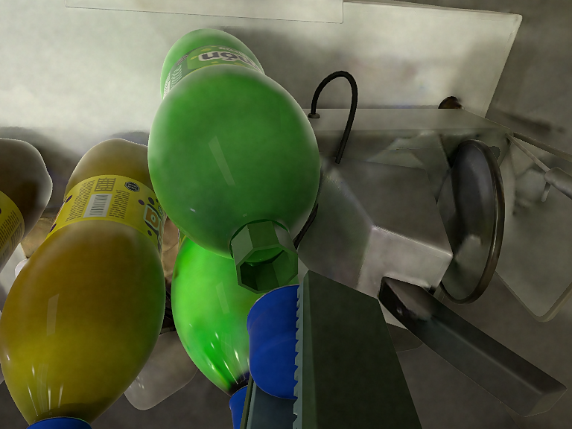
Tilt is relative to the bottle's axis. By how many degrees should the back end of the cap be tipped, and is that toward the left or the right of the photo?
8°, toward the right.
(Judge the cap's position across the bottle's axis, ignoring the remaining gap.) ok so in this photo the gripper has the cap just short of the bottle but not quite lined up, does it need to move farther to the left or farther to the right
farther to the left
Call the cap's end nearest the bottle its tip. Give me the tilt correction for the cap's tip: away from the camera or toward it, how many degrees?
Toward the camera, 6°
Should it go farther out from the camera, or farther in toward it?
Farther in toward the camera, 2.3 mm.
